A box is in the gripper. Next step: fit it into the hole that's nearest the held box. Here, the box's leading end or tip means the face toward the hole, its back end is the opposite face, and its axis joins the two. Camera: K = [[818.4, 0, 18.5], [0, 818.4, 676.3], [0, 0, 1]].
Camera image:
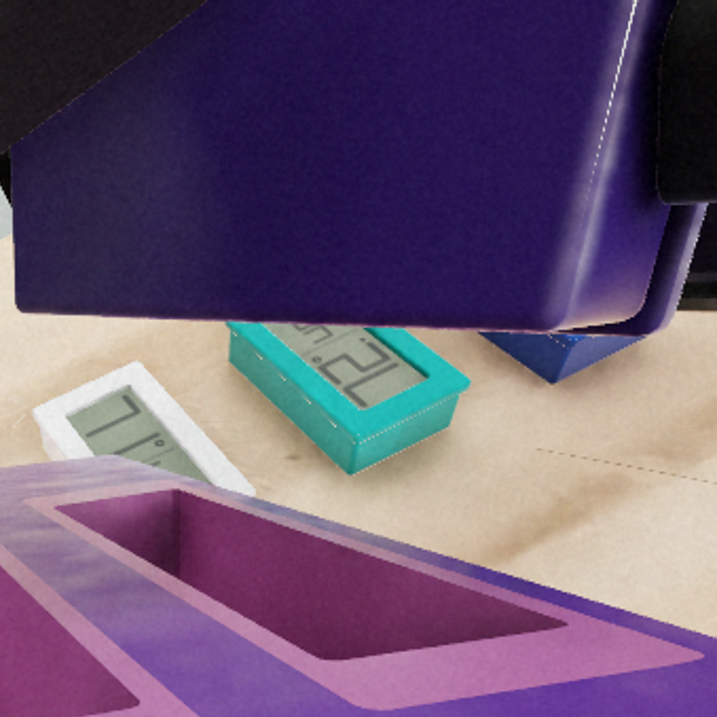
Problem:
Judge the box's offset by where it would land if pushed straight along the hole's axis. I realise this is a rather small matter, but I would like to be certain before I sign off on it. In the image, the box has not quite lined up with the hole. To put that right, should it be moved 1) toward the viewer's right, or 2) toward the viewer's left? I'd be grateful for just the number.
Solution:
2

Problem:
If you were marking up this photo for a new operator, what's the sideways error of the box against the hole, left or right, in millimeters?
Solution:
Right, 2 mm

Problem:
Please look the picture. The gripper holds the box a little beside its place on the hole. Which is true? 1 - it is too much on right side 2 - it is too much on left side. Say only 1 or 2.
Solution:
1

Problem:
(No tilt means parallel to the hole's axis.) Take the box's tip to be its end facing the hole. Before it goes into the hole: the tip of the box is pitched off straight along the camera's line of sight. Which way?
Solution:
Away from the lens

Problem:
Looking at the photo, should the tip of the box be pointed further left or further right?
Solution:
It should be pointed further right.

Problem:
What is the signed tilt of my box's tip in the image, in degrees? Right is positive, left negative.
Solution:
-3°

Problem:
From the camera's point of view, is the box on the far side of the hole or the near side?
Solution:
The far side
